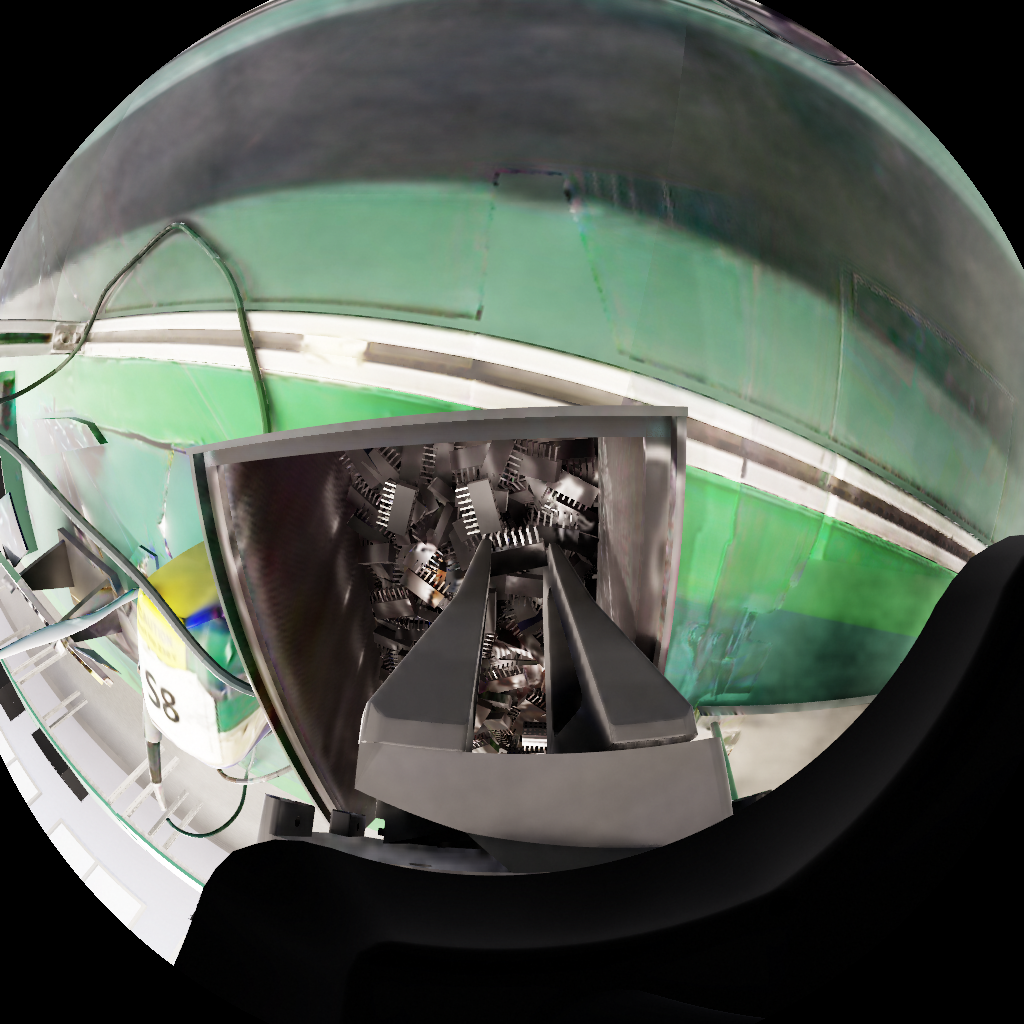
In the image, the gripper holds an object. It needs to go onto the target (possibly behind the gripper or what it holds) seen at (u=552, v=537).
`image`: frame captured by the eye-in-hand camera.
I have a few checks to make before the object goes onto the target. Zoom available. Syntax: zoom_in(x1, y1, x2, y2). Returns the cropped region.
zoom_in(370, 440, 600, 670)
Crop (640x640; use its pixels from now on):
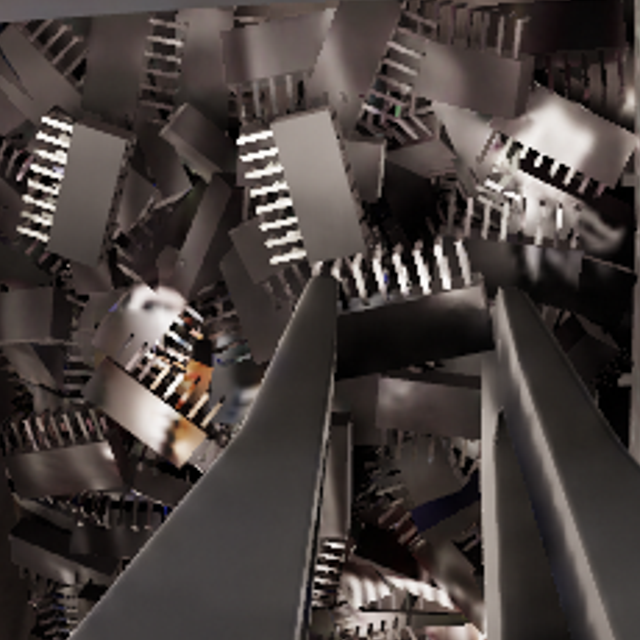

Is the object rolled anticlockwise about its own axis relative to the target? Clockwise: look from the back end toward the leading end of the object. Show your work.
Across its leading end, its midline runs from (323, 315) to (483, 282)
Matched to the target, that would run from (321, 289) to (484, 309)
So it's rolled about 20° anticlockwise
=> Yes

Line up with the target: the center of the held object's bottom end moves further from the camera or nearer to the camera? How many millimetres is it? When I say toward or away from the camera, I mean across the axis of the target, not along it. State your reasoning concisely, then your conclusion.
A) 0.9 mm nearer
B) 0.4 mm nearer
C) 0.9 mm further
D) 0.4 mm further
Leading end at (402, 299), target at (507, 271)
Gap along the axis ≈ 19.3 mm
Pushed straight on, it lands at (415, 253)
Its miss has a component of 6.0 px nearer to the camera
Scale that way ≈ 6.74 px/mm
Offset = 6.0 / 6.74 = 0.9 mm
=> C

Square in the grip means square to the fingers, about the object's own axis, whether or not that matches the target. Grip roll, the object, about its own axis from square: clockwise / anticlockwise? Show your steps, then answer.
Across its leading end, its midline runs from (323, 315) to (483, 282)
Square in the fingers, that would run from (320, 290) to (485, 308)
So it's rolled about 19° anticlockwise
=> Anticlockwise
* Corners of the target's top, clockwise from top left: (437, 233), (584, 251), (575, 309), (431, 291)
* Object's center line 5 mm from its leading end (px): (399, 314)
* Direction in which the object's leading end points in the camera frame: [0.09, -0.27, 0.96]
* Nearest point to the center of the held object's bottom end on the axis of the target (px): (507, 320)
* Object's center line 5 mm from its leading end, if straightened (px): (398, 313)
